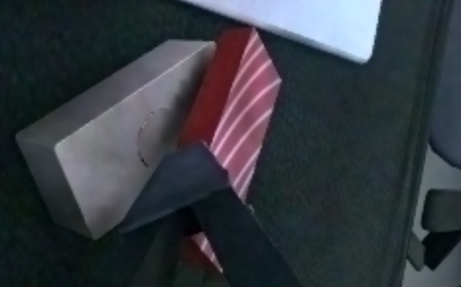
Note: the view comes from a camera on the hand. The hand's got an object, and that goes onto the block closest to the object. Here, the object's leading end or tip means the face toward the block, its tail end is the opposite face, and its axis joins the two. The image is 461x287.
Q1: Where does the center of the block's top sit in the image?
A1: [160, 137]
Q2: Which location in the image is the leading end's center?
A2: [207, 140]
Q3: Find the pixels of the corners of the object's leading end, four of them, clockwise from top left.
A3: [223, 28], [252, 81], [189, 269], [145, 222]
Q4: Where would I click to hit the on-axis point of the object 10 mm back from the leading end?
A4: [237, 138]
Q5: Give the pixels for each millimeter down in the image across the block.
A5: 3.1
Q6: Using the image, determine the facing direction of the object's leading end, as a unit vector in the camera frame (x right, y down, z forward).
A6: [-0.84, 0.05, 0.54]
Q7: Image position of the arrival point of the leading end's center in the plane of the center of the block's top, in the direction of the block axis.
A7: [168, 132]
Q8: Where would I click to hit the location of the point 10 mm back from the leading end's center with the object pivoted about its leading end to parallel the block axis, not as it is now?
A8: [232, 145]
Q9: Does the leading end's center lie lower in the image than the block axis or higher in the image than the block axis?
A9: Higher
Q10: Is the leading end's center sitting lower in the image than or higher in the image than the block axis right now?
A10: Higher
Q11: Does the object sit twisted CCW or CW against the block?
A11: It sits twisted 20° CCW.
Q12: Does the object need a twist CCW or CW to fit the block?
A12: It needs a 20° twist CW.
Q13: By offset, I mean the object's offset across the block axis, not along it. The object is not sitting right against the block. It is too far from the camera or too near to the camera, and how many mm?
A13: Too far from the camera, by 3 mm.
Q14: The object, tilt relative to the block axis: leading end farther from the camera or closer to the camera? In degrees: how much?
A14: 10° closer
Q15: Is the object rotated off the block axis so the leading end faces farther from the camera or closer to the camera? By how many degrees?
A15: 10° closer
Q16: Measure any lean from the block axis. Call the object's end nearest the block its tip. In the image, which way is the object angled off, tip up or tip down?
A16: Tip down
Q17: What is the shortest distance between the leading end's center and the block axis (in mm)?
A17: 4
